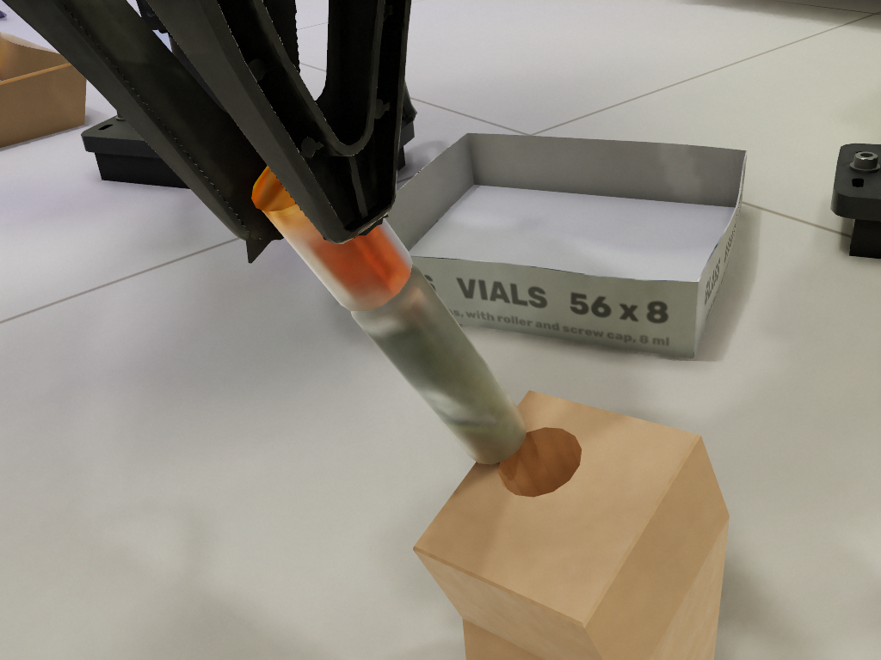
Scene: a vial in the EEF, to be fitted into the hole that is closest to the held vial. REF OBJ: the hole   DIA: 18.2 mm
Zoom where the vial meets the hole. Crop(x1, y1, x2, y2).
crop(280, 210, 690, 620)
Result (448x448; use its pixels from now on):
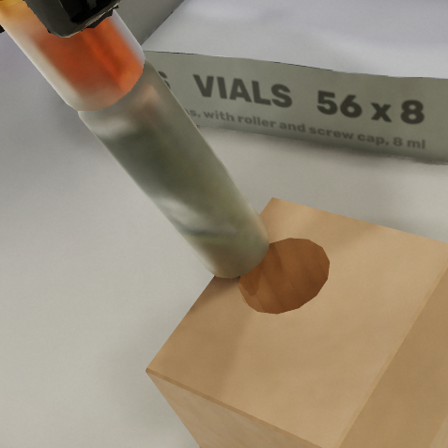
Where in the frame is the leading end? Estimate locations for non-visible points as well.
[237, 248]
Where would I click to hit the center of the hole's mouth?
[283, 274]
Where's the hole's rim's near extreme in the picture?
[301, 306]
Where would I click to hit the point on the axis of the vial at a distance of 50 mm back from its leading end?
[115, 90]
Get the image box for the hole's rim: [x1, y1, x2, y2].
[239, 238, 329, 313]
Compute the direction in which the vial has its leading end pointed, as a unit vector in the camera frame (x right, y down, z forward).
[0.44, 0.59, 0.68]
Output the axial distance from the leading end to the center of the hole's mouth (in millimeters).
1.1 mm
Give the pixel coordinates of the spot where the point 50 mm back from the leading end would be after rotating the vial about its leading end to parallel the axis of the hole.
[130, 56]
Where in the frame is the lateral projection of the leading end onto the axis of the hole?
[281, 271]
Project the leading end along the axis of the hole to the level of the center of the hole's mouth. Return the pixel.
[239, 251]
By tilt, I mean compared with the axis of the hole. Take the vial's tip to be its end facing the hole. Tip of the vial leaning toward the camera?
No
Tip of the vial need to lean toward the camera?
Yes
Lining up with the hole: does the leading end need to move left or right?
Right
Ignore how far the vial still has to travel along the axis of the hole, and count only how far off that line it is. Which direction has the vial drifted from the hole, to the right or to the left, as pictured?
It has drifted to the left.
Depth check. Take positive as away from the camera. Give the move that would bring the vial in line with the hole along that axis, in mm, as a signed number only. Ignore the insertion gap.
-11.1
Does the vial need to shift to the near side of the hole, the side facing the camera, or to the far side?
near
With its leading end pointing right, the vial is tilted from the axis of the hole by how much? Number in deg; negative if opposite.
5
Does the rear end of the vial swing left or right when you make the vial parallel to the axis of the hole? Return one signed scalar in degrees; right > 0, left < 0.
5
